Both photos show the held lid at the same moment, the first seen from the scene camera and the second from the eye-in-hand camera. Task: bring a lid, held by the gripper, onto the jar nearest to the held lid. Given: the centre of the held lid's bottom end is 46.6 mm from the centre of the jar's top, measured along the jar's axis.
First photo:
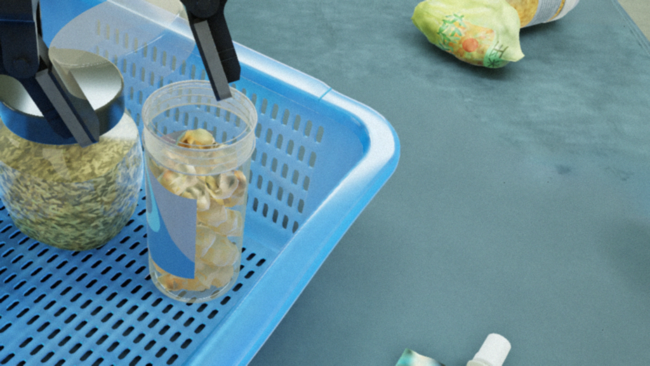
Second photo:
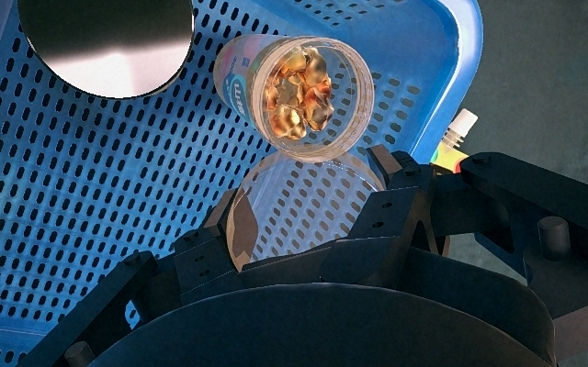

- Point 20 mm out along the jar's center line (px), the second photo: (340, 111)
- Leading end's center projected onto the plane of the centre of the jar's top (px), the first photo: (134, 147)
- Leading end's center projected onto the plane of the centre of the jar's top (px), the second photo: (270, 177)
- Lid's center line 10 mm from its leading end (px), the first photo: (120, 36)
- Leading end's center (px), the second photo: (310, 219)
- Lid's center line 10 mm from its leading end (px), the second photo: (310, 232)
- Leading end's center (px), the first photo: (130, 58)
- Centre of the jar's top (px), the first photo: (200, 112)
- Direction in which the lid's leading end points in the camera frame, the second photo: [0.03, -0.36, 0.93]
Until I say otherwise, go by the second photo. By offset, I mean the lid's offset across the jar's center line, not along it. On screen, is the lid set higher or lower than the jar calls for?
lower
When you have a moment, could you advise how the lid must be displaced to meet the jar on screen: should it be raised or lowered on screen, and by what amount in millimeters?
Raised, 31 mm
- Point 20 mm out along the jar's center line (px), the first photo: (201, 78)
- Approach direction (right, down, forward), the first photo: [-0.15, 0.73, 0.67]
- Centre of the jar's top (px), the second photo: (320, 103)
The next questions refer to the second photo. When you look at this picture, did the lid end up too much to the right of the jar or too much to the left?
left
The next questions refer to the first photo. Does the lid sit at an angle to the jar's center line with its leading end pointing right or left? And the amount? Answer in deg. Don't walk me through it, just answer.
22° right
